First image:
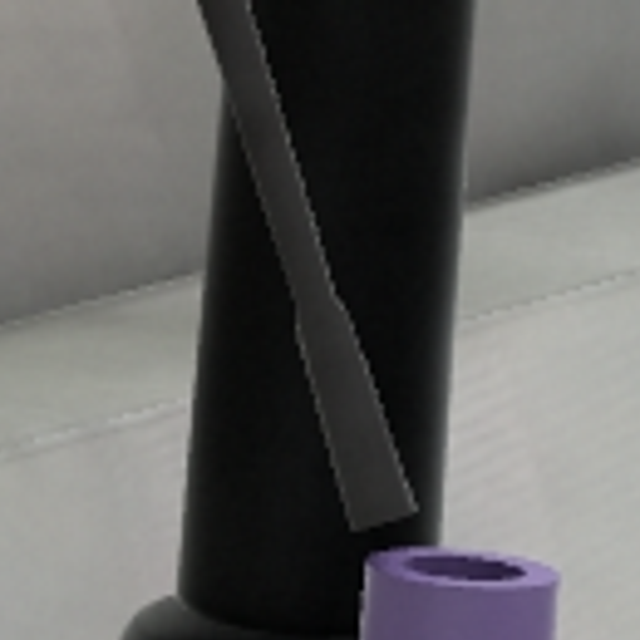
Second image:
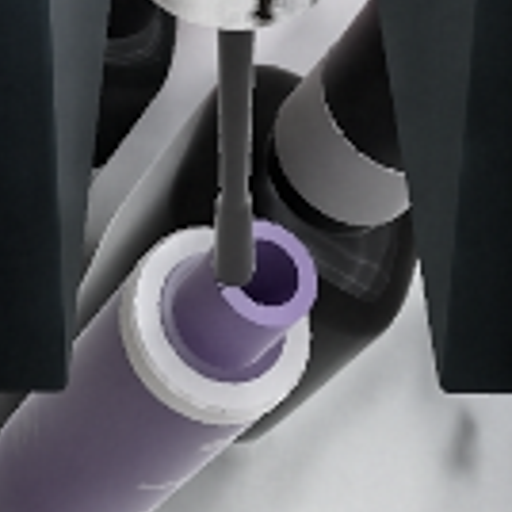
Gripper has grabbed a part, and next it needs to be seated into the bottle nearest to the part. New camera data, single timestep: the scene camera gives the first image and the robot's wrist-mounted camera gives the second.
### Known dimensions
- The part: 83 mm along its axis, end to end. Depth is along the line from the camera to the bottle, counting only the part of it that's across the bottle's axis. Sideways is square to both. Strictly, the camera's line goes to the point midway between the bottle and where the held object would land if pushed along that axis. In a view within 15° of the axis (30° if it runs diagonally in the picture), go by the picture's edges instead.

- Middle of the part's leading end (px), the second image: (234, 269)
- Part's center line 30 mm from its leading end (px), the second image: (235, 84)
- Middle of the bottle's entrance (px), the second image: (265, 272)
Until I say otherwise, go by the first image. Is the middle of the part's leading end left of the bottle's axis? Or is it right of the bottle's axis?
Left
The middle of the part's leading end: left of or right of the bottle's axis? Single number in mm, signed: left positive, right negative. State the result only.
5
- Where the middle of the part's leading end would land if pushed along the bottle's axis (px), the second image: (223, 279)
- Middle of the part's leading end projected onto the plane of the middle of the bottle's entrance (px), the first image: (380, 564)
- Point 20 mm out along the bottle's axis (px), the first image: (491, 222)
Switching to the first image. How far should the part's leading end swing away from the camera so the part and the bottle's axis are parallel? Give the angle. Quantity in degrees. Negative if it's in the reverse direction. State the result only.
8
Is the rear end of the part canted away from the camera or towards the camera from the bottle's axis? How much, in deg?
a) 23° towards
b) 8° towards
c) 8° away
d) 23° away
c
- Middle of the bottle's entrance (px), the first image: (463, 568)
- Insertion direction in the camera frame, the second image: [-0.39, 0.59, 0.71]
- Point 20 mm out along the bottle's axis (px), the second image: (356, 179)
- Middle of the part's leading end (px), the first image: (384, 521)
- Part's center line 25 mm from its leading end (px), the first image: (254, 102)
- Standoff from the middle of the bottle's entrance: 2 mm
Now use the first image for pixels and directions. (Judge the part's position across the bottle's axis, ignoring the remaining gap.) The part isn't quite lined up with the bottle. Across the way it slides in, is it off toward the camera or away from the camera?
toward
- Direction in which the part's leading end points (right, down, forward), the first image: [0.30, 0.95, 0.07]
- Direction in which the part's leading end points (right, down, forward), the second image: [0.00, 0.68, 0.73]
